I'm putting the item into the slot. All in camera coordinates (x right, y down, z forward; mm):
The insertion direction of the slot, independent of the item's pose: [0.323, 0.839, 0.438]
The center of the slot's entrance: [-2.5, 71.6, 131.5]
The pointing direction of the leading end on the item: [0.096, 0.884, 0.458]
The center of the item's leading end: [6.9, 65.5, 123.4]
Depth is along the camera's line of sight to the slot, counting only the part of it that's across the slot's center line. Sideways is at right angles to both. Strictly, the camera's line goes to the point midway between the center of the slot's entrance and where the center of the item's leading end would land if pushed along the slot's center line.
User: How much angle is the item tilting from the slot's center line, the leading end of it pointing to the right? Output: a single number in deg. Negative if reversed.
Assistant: -12
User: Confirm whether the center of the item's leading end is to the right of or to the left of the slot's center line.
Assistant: Right
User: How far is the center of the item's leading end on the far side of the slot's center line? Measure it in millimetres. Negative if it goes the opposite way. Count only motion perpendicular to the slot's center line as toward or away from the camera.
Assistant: -8.9
